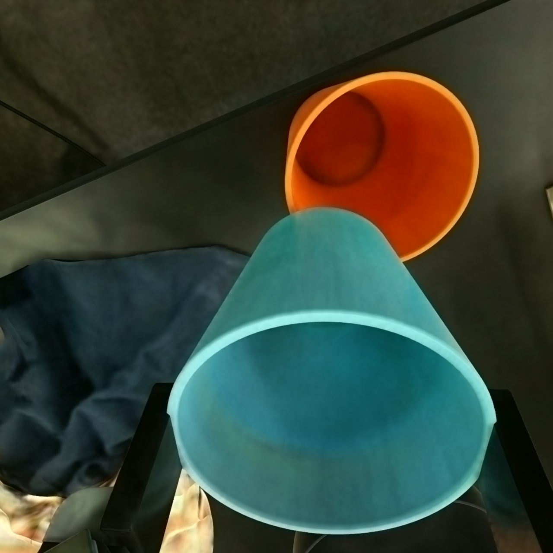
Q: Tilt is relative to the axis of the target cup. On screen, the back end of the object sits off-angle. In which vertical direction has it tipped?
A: Down
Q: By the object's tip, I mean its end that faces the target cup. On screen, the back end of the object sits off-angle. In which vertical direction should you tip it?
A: Up
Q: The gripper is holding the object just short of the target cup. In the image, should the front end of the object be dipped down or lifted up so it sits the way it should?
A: down
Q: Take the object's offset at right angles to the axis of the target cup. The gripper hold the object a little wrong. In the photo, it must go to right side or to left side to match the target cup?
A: Right side
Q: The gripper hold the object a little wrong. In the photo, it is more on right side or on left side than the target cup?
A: Left side
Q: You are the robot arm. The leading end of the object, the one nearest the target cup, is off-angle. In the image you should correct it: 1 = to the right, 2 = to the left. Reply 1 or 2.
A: 2
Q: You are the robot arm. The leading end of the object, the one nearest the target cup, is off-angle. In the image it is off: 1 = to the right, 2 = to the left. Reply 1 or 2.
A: 1
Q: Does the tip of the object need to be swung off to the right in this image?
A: No.
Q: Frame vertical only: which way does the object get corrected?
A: Toward the top
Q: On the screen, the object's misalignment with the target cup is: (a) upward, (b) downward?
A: (b) downward
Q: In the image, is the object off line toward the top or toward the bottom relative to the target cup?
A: Toward the bottom
